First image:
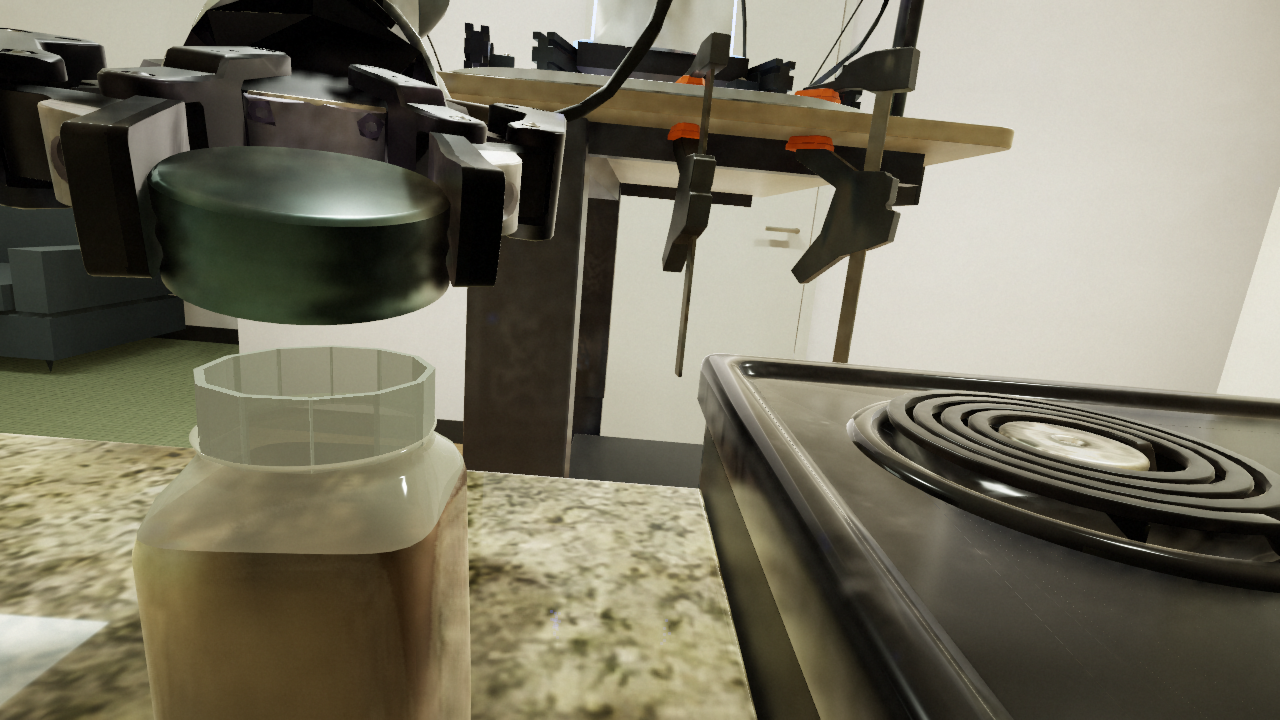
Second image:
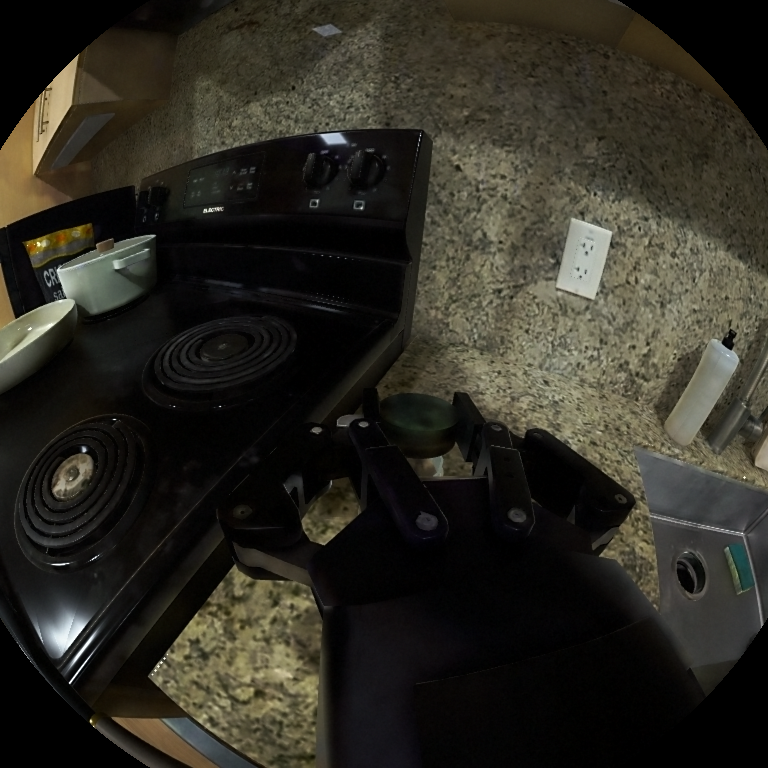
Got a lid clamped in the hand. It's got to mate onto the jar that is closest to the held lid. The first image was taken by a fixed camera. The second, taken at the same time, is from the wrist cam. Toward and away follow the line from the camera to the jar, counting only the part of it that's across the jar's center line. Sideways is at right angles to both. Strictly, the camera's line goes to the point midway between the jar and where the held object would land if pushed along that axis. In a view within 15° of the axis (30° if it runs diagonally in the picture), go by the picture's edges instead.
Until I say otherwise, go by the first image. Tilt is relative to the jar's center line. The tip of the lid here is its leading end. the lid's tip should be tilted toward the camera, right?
yes
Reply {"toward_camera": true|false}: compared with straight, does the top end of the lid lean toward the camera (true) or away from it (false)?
{"toward_camera": true}
